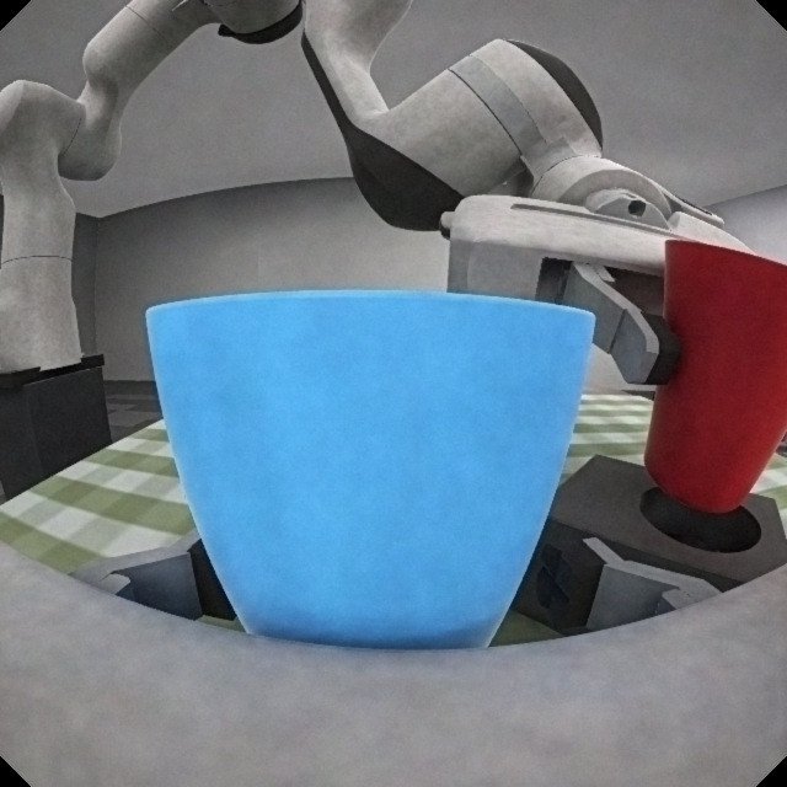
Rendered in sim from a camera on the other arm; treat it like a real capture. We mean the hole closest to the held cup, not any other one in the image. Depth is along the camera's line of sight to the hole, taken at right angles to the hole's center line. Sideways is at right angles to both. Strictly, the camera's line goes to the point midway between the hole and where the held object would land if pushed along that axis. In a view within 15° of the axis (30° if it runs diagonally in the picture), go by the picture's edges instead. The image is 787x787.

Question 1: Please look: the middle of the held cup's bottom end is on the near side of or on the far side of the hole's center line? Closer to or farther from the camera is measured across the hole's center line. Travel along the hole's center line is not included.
far side
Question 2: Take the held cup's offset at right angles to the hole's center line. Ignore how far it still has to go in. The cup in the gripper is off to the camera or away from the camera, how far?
Away from the camera, 7.2 mm.
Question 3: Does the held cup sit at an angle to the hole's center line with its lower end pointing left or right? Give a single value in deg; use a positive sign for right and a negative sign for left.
-9
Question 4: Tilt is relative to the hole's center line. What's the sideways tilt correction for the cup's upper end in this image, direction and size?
Left, 9°
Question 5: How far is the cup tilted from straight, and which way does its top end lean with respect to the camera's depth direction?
9 degrees, top end toward the camera
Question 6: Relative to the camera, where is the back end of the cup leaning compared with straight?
Toward the camera
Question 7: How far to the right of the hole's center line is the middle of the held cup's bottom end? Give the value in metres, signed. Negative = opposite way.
-0.0079
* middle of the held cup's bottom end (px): x=693, y=476
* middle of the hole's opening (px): x=701, y=514
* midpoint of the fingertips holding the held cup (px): x=735, y=380
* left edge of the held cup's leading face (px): x=644, y=454
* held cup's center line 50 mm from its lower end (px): x=736, y=353
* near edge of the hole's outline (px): x=691, y=546
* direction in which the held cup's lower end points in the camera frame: [-0.01, 0.91, 0.41]
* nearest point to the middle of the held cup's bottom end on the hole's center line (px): x=709, y=487
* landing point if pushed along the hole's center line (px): x=686, y=502
